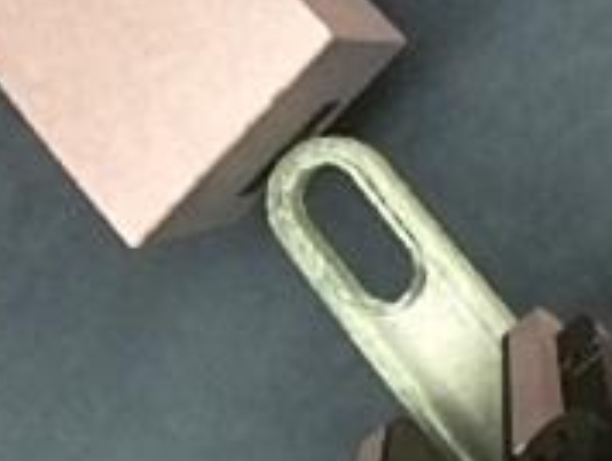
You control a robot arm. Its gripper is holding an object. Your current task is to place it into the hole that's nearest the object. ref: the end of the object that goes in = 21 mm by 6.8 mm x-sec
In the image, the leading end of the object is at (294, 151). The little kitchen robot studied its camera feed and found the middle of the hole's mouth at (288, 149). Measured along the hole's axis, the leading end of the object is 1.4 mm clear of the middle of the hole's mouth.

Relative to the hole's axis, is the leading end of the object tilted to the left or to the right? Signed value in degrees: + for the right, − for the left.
6
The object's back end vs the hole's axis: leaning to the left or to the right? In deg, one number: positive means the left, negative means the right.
6
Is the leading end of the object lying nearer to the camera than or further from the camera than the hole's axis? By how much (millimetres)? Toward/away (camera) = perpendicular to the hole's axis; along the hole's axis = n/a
Unclear from this view: somewhere between 6 mm nearer and 5 mm further. A closer look or another angle would help.
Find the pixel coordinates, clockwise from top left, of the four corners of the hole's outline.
(325, 102), (342, 101), (254, 193), (234, 198)
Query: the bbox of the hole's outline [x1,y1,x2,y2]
[234, 101, 342, 198]
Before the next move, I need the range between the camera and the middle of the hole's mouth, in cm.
20.3 cm
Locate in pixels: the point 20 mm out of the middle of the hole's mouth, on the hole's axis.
(373, 240)
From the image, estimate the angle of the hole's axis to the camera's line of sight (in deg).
77 degrees
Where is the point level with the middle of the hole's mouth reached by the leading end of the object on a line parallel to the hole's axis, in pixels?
(288, 144)
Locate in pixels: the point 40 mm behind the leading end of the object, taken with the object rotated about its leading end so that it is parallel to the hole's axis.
(470, 335)
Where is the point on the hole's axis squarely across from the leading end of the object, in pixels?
(294, 155)
